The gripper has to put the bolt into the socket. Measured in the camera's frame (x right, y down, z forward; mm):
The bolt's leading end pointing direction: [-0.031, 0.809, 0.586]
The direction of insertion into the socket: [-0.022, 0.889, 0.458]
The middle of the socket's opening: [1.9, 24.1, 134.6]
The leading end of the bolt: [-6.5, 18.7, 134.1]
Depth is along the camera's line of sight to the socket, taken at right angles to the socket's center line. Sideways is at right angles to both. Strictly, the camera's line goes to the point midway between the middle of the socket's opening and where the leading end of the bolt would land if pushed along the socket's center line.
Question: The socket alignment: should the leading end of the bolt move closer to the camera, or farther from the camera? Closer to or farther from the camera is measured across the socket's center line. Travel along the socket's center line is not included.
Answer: closer
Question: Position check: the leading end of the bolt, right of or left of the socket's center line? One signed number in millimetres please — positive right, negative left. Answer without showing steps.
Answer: -8.5
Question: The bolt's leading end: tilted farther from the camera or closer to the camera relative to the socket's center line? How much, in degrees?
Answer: farther, 8.6°
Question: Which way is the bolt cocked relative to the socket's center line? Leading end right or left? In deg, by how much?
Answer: left, 0.5°
